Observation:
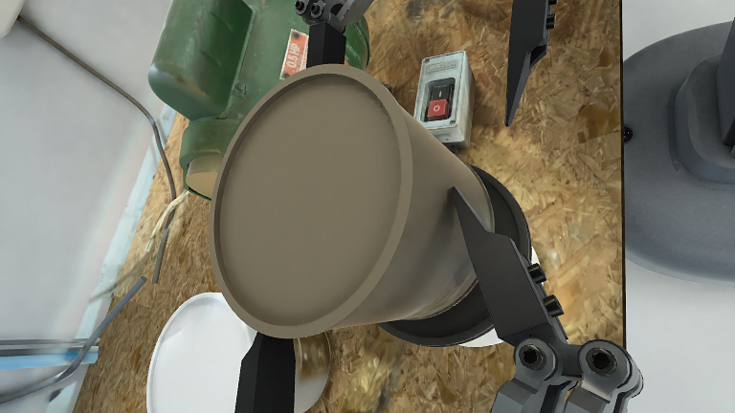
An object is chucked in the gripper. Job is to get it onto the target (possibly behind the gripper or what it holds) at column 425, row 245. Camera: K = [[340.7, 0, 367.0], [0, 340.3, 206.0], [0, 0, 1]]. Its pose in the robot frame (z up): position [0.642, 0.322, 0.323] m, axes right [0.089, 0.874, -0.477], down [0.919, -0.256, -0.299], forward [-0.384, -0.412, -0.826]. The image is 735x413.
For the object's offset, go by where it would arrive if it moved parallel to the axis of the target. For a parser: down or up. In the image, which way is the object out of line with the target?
up
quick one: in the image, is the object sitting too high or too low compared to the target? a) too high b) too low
a
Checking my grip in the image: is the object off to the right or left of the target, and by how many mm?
Left, 7 mm
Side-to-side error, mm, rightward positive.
-7 mm
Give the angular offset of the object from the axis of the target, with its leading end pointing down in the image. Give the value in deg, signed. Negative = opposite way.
-5
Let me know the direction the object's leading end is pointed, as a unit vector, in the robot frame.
[-0.08, 0.11, -0.99]
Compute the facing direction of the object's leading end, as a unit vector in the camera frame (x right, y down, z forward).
[0.56, 0.20, 0.80]
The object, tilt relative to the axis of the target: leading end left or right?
Right
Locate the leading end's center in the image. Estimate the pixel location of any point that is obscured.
[404, 228]
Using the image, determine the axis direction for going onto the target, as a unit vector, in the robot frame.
[0.00, 0.00, -1.00]
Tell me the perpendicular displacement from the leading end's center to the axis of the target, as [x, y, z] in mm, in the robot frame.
[7.9, 6.0, 0.0]
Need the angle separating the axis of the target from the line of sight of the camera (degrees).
23
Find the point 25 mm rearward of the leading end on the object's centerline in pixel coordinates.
[383, 222]
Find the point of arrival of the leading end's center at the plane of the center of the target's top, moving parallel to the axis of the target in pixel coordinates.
[415, 235]
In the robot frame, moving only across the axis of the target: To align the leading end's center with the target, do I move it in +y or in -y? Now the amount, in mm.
6 mm +y
